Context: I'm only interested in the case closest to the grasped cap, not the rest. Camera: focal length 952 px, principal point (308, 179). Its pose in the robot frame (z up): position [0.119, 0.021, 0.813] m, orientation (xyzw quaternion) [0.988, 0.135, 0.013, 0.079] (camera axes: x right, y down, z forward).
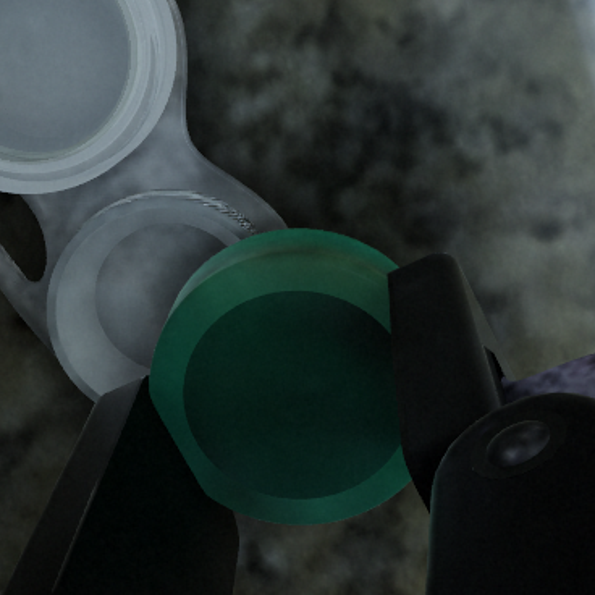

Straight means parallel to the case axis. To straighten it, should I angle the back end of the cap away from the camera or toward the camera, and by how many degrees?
Toward the camera, 6 degrees
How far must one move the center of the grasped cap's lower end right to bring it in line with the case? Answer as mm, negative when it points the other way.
-16.1
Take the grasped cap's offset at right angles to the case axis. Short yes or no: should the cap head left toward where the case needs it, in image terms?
Yes
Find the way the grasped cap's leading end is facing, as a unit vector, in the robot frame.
[0.00, 0.11, -0.99]
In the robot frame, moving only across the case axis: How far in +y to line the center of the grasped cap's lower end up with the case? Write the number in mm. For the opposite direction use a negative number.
0.0
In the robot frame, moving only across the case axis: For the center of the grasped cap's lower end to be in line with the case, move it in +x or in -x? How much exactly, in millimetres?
-x, 16.1 mm
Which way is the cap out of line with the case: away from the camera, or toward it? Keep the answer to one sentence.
It is out of line away from the camera.
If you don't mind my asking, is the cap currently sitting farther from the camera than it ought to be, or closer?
farther
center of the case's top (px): (163, 314)
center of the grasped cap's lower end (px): (300, 358)
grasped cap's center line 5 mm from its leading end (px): (299, 379)
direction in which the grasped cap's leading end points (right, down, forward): [0.03, -0.26, 0.97]
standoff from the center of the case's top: 2.4 mm
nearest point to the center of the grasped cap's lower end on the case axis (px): (160, 321)
